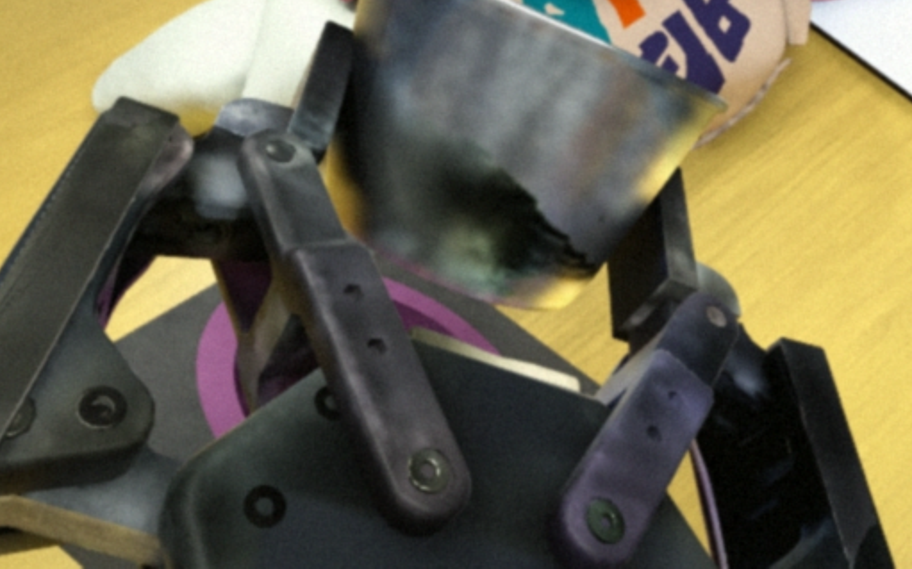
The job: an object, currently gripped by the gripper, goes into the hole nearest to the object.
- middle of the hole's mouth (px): [382, 393]
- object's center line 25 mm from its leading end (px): [494, 144]
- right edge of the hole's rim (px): [511, 469]
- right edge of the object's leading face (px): [566, 304]
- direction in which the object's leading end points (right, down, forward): [-0.40, 0.89, 0.19]
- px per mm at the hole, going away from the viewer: 2.9
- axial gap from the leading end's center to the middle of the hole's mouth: 43.7 mm
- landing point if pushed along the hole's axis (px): [369, 383]
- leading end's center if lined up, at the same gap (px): [461, 260]
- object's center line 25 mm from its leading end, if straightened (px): [500, 159]
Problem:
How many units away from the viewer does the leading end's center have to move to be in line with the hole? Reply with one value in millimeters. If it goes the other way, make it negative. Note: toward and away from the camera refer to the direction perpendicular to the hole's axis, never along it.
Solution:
-0.7
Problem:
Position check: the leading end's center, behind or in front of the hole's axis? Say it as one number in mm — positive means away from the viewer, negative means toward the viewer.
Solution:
+0.7
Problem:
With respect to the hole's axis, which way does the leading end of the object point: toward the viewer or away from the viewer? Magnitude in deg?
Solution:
17° toward
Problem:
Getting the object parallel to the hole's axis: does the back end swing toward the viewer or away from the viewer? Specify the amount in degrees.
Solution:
17° toward
